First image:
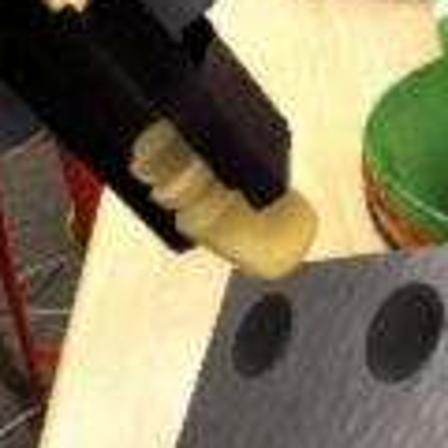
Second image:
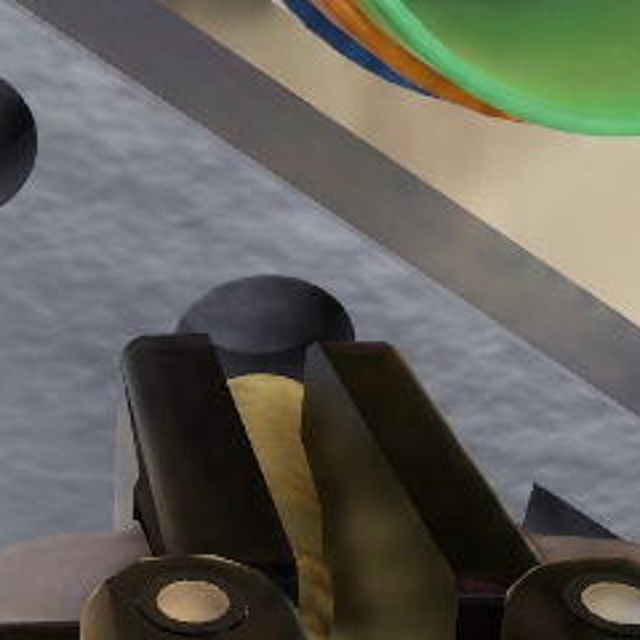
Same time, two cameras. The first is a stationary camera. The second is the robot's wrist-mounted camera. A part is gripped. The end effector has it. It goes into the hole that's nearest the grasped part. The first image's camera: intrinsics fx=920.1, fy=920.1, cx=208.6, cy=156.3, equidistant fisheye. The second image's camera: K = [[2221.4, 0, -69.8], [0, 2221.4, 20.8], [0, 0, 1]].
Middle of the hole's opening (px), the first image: [403, 332]
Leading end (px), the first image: [289, 243]
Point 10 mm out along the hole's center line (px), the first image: [362, 308]
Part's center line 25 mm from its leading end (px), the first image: [167, 157]
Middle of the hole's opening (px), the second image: [263, 351]
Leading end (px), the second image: [249, 434]
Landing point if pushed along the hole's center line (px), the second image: [250, 273]
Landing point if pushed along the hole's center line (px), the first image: [383, 299]
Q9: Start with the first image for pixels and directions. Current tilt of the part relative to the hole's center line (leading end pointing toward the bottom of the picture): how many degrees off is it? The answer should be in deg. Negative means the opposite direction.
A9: 3
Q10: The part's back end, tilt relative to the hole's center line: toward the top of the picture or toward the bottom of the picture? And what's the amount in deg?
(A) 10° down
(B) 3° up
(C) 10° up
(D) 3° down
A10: B
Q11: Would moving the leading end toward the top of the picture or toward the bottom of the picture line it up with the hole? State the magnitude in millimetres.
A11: Down, 3.0 mm
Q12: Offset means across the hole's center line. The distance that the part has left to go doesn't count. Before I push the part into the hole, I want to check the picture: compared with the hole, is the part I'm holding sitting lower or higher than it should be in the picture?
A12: higher
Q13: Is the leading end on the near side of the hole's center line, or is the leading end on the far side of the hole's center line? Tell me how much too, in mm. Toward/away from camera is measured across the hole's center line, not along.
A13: Far side, 8.1 mm
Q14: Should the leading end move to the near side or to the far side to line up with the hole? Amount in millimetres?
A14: Near side, 8.1 mm
